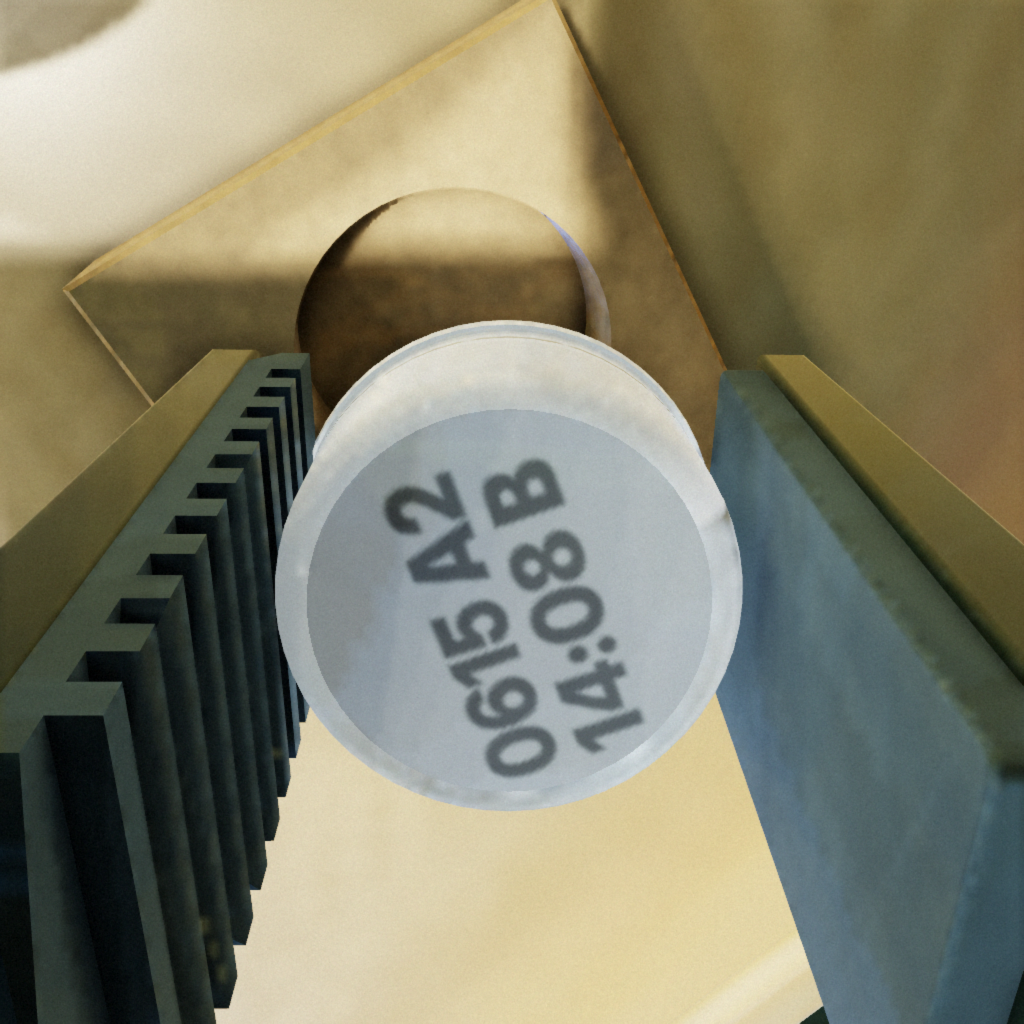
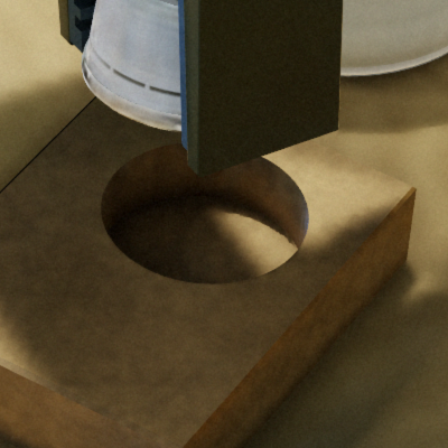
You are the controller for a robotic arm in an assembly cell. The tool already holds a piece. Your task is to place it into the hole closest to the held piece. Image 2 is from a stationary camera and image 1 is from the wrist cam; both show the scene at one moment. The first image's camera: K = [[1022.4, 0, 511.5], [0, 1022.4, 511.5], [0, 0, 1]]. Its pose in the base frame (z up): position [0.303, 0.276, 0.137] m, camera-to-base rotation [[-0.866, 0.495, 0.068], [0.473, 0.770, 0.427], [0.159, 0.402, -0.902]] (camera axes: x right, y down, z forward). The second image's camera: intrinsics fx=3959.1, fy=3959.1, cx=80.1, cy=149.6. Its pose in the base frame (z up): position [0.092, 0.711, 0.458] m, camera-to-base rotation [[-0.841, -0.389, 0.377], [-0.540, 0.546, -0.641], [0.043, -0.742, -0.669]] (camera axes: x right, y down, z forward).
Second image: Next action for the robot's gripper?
Swing the piece's back end 3° to the left and 12° nearer to the camera, pivoting on its leading end. Shift the piece 4.7 mm to the right and 3.8 mm further from the camera. Then push it straight in.
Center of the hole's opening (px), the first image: (456, 353)
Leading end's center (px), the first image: (506, 523)
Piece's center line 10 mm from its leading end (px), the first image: (507, 561)
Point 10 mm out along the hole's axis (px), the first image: (468, 380)
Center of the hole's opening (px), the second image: (204, 211)
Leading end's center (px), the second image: (185, 84)
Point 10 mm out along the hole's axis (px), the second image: (209, 164)
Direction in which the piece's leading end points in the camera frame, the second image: [-0.11, 0.86, 0.50]
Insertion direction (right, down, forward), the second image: [-0.04, 0.74, 0.67]
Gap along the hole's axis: 29.5 mm
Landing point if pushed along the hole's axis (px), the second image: (173, 225)
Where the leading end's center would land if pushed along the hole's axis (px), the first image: (463, 408)
